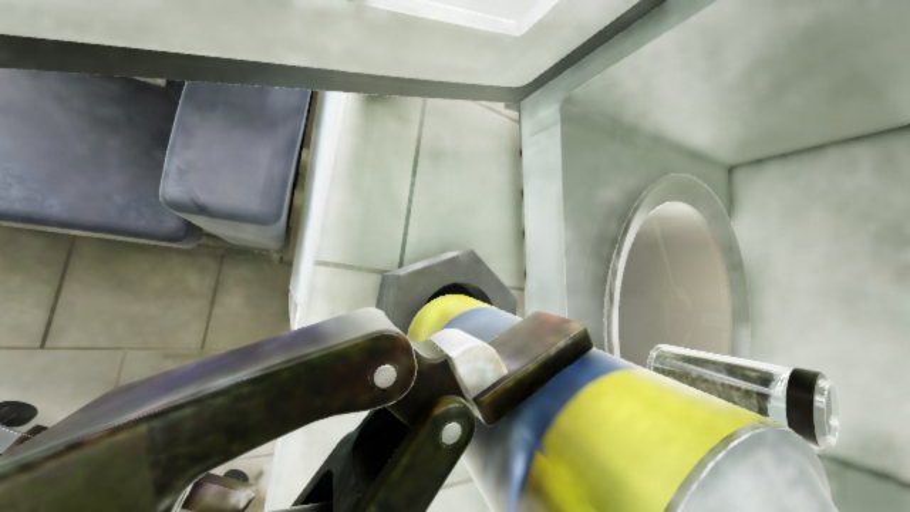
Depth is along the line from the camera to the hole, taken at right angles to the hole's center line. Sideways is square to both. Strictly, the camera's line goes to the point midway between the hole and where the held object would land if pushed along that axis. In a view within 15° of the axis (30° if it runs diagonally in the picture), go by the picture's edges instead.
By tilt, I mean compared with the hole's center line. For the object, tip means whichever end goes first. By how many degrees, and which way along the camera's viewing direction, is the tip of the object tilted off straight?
7° away from the camera
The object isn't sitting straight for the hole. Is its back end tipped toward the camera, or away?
Toward
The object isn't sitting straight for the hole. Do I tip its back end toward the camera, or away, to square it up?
Away
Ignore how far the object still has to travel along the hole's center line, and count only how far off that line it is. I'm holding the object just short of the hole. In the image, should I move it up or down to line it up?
up
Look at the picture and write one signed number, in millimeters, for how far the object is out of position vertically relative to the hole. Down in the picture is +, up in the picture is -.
+7.6 mm
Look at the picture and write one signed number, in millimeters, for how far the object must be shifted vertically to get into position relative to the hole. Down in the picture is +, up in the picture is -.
-7.6 mm
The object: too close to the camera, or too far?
Too close
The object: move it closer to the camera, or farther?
Farther
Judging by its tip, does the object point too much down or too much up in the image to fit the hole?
up
